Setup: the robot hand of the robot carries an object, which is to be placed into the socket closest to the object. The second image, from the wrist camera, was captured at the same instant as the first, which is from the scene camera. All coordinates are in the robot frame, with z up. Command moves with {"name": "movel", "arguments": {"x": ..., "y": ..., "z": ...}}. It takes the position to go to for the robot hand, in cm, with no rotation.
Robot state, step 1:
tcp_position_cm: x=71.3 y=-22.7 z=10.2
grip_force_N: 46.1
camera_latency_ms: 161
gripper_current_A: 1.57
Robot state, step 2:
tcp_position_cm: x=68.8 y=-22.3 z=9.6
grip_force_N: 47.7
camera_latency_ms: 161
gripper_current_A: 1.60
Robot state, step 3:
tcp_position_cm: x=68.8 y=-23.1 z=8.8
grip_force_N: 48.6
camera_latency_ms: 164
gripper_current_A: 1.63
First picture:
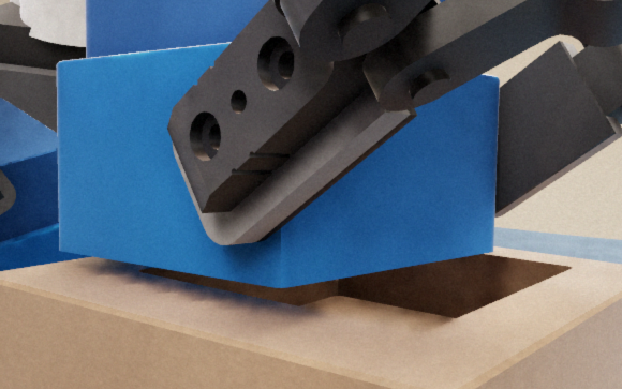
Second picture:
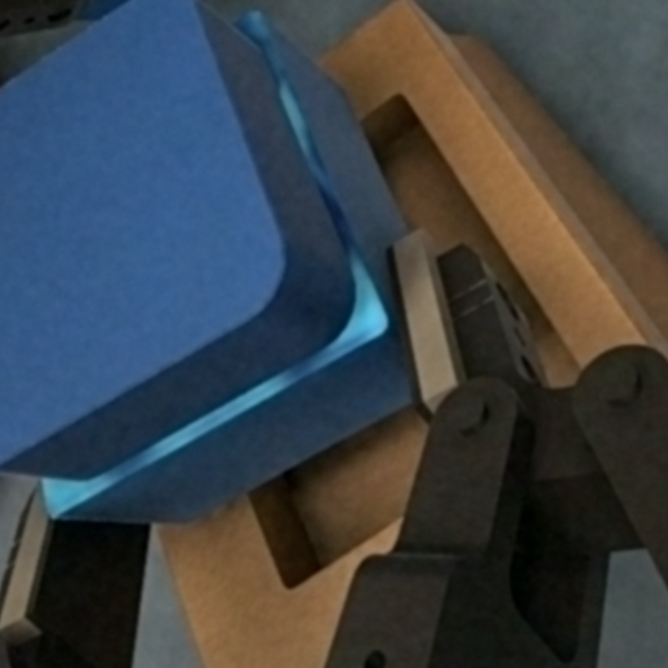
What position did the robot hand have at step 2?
x=68.8 y=-22.3 z=9.6
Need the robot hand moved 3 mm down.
{"name": "movel", "arguments": {"x": 68.8, "y": -23.1, "z": 8.5}}
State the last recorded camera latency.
164 ms
